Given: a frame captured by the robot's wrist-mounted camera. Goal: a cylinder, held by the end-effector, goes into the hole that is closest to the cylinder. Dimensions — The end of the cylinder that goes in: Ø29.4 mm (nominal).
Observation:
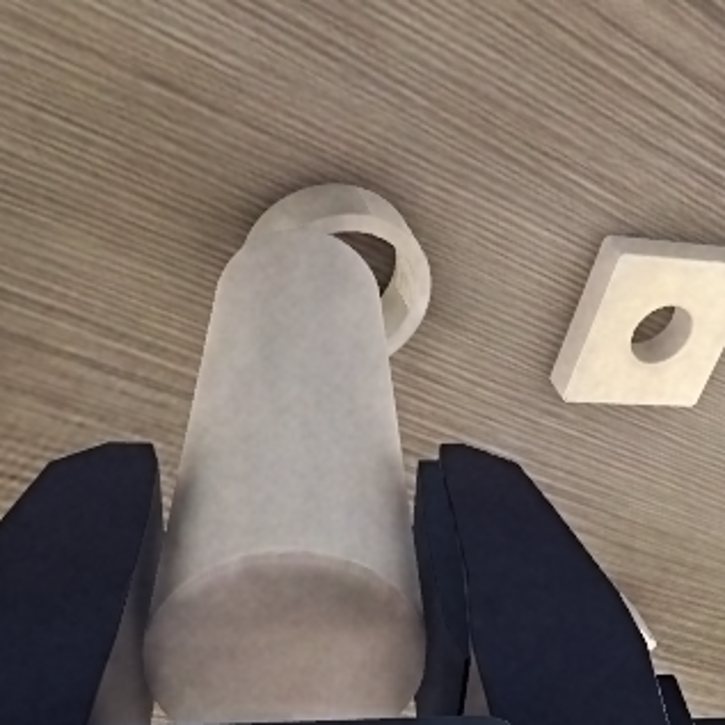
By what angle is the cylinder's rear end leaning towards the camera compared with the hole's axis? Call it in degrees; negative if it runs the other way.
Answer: 11
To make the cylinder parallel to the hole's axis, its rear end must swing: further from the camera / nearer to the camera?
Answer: Further
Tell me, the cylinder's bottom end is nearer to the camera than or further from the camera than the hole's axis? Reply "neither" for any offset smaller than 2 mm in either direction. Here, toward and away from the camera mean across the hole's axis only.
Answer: Nearer
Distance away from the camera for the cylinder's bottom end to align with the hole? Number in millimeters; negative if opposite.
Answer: 24.2
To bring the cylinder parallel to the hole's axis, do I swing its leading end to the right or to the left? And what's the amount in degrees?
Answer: Left, 9°
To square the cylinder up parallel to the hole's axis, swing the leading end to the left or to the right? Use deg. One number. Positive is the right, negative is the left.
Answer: -9
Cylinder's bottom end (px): (298, 304)
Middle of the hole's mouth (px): (343, 299)
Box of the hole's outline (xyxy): [268, 232, 414, 360]
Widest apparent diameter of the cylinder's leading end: 164 px
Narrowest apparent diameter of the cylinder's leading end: 148 px
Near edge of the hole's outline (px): (318, 238)
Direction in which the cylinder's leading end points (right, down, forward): [-0.10, -0.49, 0.87]
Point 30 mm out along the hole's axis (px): (377, 376)
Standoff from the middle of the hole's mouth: 32.3 mm
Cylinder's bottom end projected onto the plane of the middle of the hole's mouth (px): (268, 223)
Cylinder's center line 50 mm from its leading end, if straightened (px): (367, 483)
